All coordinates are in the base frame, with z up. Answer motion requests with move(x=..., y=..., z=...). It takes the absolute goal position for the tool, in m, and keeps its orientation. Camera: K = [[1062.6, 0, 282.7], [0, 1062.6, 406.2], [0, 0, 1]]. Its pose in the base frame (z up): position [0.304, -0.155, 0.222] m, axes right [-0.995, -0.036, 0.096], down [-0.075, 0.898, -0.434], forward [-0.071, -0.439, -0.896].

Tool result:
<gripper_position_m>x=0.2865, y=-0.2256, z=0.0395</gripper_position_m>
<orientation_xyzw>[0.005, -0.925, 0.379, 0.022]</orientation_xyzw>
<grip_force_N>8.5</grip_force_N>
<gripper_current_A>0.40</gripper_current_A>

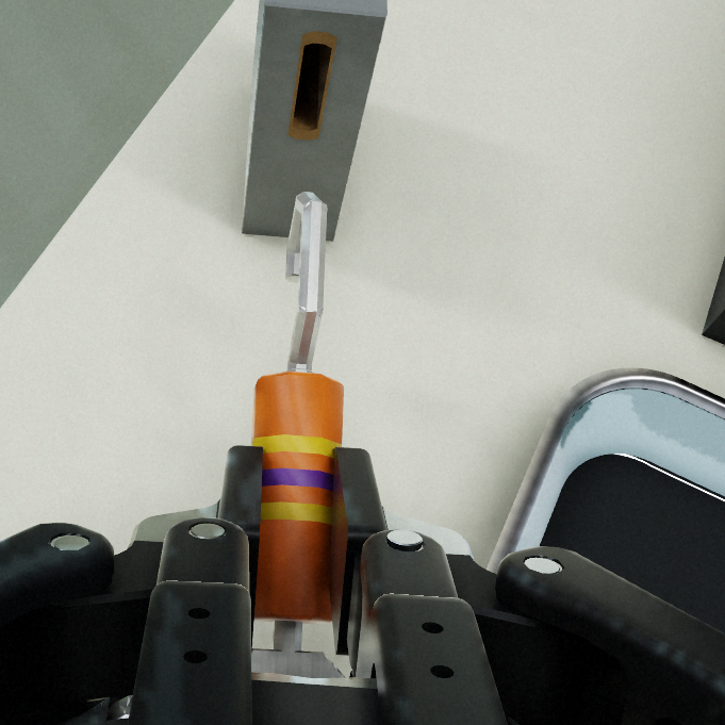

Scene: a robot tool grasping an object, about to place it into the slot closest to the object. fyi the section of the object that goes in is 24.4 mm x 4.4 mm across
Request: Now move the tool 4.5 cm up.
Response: move(x=0.2865, y=-0.2256, z=0.0845)

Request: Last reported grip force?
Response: 8.5 N

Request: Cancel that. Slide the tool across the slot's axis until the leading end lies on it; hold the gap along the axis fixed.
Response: move(x=0.2864, y=-0.2256, z=0.0391)
